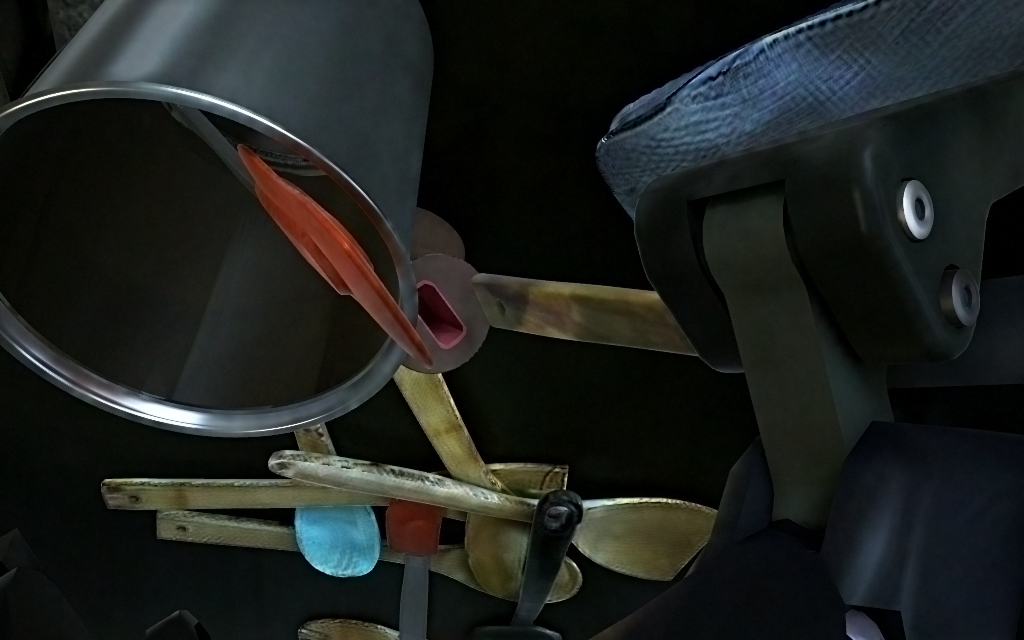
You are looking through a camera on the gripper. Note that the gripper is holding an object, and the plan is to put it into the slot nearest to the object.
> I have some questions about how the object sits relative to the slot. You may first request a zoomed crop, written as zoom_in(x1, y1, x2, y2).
zoom_in(320, 170, 570, 420)
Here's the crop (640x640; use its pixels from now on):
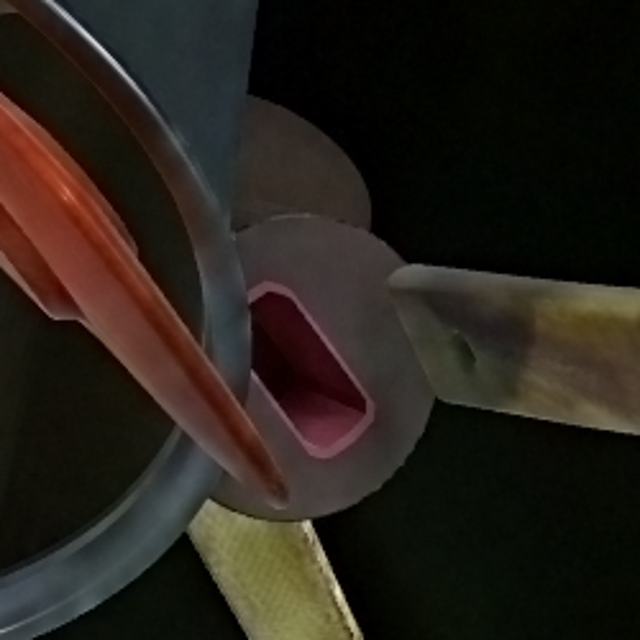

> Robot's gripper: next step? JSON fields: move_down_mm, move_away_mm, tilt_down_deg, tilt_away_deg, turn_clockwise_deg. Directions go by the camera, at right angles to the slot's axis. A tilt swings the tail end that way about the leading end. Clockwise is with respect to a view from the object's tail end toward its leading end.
{"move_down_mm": 13.0, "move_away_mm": -9.5, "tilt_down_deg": 5, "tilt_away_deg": 1, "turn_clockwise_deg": -11}

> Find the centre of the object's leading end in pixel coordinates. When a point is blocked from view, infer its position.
x=423, y=332

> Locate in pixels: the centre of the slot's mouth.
x=298, y=369

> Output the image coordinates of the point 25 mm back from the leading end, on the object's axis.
x=488, y=340

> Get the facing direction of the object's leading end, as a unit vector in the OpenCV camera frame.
[-0.43, -0.07, 0.90]

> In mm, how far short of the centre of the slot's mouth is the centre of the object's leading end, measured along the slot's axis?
22.4 mm

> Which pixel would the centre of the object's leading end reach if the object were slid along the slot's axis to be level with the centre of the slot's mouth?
x=372, y=316

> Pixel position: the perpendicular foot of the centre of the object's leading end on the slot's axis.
x=346, y=389

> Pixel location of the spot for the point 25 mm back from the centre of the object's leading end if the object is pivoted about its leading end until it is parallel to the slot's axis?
x=487, y=353
